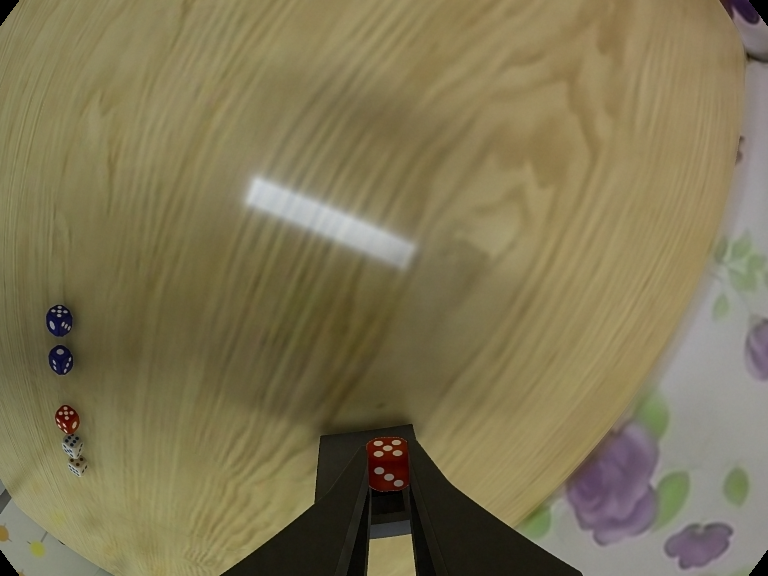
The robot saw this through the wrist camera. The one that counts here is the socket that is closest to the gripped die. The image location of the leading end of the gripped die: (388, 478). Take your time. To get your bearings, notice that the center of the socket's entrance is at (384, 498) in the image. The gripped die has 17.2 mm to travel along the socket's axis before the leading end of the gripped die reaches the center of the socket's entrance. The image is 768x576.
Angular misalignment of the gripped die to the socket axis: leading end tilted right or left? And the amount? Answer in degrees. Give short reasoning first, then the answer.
Leading end at (388, 478)
10 mm back along its center line: (388, 457)
If it were straight, that would be at (385, 460)
The difference has a component of 3.6 px right
At about 3.08 px/mm, that's 3.6 / 3.08 = 1.2 mm
Its rear end leans asin(1.2 / 10) = 7° that way, so its leading end points left
=> 7 degrees left
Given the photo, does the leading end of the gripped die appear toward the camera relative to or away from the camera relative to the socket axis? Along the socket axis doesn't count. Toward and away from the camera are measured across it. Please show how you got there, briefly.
Leading end at (388, 478), socket at (384, 498)
Gap along the axis ≈ 17.2 mm
Pushed straight in, it lands at (393, 504)
Its miss has a component of 7.2 px toward the camera
Scale that way ≈ 2.04 px/mm
Offset = 7.2 / 2.04 = 3.5 mm
=> Toward
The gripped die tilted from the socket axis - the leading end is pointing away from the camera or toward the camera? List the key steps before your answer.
If it were straight, the gripped die would be seen about 38° from end-on
It's seen about 48° from end-on
Its rear end leans 48 - 38 = 10° away from the camera, so its leading end points toward the camera
=> Toward
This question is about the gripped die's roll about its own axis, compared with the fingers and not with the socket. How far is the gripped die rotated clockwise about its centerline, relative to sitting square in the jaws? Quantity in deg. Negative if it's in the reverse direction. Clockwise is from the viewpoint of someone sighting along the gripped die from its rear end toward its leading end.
-2
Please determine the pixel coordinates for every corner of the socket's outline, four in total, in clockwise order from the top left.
(364, 486), (400, 482), (405, 510), (366, 515)
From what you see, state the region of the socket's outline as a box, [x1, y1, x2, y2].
[364, 482, 405, 515]
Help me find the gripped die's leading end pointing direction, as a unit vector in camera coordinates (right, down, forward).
[0.03, 0.99, 0.14]
